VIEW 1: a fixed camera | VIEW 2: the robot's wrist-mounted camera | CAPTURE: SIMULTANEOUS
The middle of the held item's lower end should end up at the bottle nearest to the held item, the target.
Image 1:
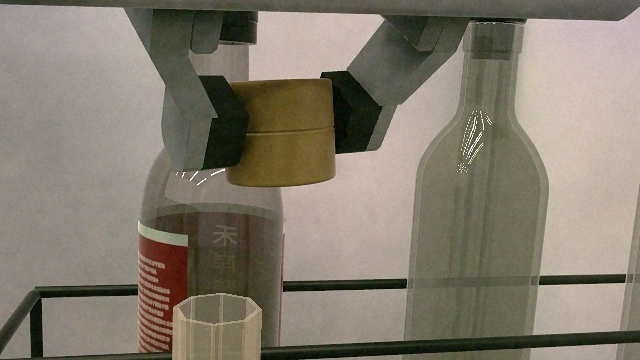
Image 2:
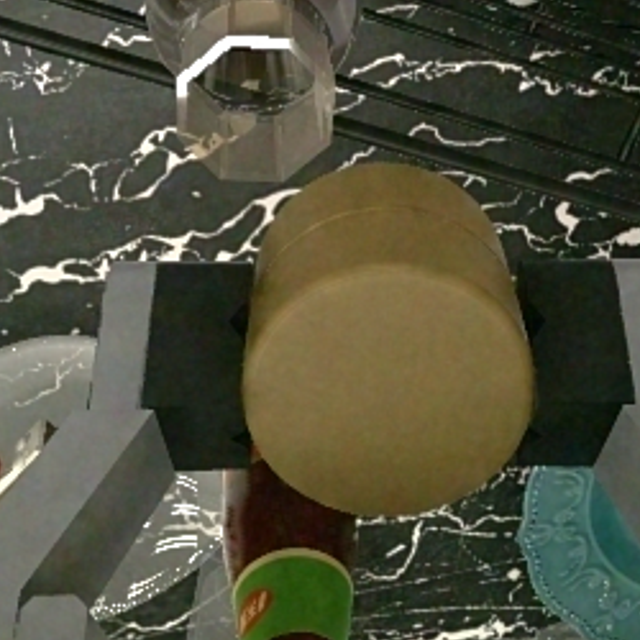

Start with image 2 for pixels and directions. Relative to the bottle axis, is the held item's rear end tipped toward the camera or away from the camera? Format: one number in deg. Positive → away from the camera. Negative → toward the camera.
-4
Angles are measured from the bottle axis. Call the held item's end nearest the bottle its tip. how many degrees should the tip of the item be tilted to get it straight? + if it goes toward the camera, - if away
+4°
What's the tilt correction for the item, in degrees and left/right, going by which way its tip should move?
4° left
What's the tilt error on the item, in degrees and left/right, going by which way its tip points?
4° right
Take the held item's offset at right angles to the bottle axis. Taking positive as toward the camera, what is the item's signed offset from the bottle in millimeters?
-8 mm
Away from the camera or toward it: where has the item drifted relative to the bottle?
Away from it
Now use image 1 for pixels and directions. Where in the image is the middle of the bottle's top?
(217, 308)
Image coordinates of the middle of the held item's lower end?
(281, 179)
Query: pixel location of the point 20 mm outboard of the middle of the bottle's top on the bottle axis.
(219, 237)
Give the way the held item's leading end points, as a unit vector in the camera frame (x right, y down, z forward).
[0.04, 0.99, 0.15]
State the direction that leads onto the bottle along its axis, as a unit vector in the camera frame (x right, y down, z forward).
[-0.05, 0.99, 0.16]
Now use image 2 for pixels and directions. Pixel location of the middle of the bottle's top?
(255, 111)
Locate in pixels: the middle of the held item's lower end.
(380, 275)
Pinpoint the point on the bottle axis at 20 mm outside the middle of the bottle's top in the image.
(256, 169)
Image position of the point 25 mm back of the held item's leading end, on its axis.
(389, 392)
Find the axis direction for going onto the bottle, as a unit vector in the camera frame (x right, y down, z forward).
[-0.12, -0.37, 0.92]
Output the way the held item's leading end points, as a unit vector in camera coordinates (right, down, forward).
[-0.05, -0.32, 0.95]
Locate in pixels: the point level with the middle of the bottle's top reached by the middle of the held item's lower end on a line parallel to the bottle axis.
(354, 150)
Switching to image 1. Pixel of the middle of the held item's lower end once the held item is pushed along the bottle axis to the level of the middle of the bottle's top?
(275, 308)
